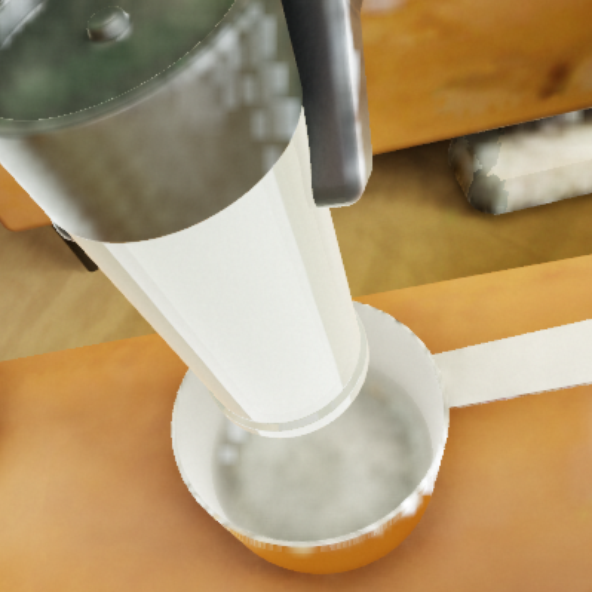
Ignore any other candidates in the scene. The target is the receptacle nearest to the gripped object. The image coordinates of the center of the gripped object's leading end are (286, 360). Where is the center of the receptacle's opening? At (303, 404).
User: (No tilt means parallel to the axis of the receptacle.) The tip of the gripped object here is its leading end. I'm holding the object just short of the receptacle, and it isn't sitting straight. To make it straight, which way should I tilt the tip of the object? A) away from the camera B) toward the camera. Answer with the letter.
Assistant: B
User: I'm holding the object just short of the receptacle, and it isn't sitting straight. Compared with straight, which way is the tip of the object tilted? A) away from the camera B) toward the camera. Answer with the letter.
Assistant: A
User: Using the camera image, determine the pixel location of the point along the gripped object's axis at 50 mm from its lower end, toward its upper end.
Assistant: (188, 175)
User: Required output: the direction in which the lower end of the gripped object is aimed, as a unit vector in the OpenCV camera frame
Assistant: [0.27, 0.46, 0.84]
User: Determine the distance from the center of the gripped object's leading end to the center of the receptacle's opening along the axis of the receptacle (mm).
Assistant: 2.6 mm
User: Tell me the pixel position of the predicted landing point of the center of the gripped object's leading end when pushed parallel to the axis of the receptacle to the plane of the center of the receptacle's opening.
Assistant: (288, 367)
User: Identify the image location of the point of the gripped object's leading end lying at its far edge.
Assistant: (266, 298)
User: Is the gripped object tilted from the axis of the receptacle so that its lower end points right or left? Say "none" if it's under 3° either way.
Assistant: right
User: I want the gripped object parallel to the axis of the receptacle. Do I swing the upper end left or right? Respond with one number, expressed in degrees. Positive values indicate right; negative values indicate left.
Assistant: 5.2
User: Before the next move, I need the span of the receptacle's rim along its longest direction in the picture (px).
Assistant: 272 px
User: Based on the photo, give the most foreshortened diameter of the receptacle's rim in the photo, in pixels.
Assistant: 239 px
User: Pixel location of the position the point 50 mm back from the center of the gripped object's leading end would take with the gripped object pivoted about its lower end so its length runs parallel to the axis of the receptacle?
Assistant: (218, 146)
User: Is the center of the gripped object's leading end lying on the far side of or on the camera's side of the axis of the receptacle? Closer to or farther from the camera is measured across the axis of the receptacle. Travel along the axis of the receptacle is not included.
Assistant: far side
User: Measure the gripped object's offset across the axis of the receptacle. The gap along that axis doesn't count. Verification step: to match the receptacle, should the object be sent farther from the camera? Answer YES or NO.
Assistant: NO
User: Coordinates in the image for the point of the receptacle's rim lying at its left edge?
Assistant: (176, 443)
